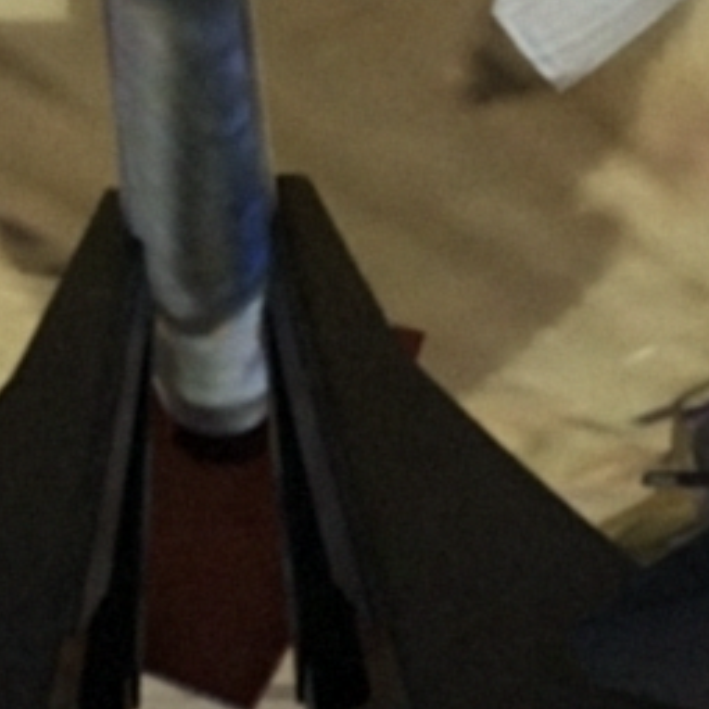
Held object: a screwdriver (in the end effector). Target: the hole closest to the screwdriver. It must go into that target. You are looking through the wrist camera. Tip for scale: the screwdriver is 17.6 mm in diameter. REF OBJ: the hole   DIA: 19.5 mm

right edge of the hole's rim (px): [286, 405]
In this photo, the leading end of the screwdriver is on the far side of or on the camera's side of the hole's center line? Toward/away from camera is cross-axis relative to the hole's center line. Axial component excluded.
camera's side
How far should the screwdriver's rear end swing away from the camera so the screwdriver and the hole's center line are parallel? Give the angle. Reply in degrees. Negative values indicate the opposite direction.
0.1
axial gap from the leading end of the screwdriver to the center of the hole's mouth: 0.0221 m
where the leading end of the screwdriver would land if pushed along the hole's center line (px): [225, 437]
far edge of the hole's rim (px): [220, 364]
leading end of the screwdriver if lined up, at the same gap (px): [219, 358]
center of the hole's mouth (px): [225, 413]
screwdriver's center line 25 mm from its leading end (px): [210, 304]
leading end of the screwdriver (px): [219, 384]
